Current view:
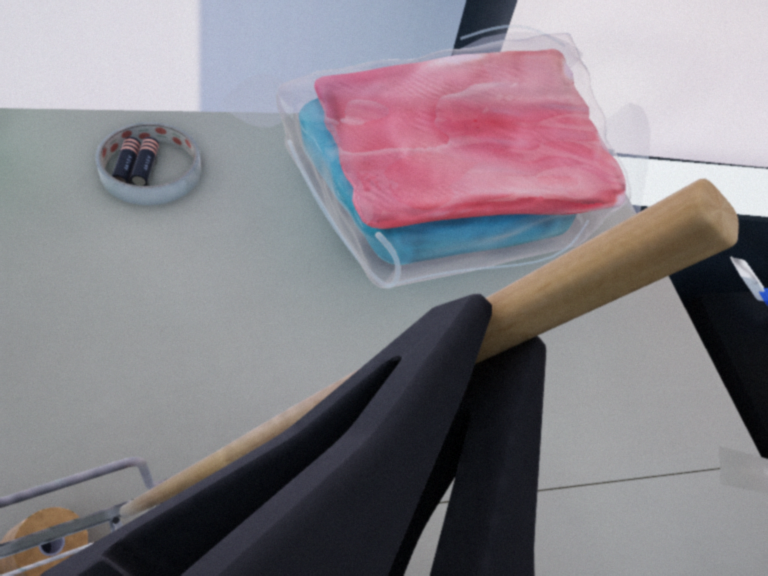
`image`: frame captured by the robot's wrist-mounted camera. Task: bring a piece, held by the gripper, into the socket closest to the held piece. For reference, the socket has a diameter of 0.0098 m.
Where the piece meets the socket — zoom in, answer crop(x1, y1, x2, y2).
crop(10, 406, 180, 576)
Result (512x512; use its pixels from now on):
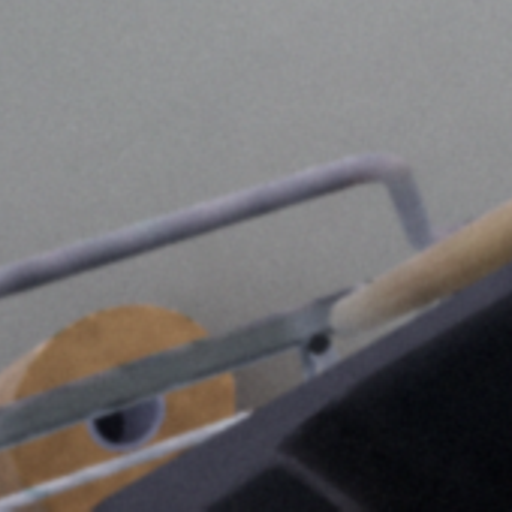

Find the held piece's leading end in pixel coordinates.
(349, 317)

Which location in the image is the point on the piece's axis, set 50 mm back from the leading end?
(482, 249)

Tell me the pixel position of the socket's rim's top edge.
(133, 380)

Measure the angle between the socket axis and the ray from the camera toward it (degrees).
14°

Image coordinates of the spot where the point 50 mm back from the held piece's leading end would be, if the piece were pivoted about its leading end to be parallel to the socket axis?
(504, 241)

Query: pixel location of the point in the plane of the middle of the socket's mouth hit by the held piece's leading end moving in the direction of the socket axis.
(133, 422)

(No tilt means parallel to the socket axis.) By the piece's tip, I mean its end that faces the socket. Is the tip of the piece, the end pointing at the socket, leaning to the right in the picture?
Yes

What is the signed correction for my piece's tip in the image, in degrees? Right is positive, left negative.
-3°

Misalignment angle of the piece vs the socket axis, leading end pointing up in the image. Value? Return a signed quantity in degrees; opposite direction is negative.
+1

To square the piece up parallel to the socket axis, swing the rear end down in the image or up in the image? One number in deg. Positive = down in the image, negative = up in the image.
-1
